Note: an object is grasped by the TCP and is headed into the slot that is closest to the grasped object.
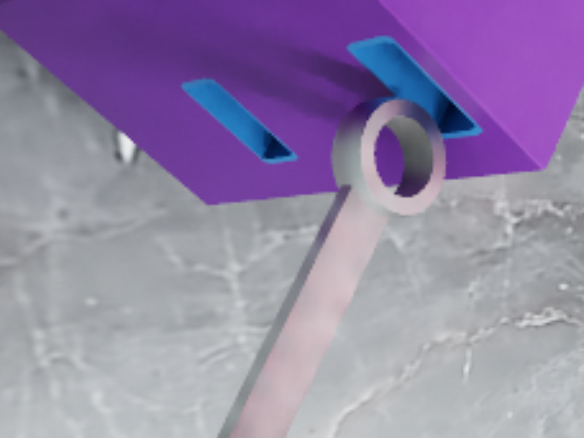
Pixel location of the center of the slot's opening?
(415, 89)

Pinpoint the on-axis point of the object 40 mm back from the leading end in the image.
(296, 354)

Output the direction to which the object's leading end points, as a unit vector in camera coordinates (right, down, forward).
[0.43, -0.83, 0.37]

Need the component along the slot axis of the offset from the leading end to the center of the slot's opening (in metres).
0.0007 m

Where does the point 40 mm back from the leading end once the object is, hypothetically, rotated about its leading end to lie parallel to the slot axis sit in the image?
(291, 351)

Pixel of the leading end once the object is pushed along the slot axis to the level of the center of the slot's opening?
(414, 106)

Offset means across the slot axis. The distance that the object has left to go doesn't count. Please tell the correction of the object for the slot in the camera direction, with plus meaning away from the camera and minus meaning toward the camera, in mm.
-4.2 mm

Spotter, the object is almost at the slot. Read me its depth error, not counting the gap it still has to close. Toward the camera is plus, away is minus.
-4.2 mm

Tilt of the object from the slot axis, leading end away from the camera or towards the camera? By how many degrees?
0 deg

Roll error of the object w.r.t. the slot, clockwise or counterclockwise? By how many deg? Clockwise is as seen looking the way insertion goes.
0 deg
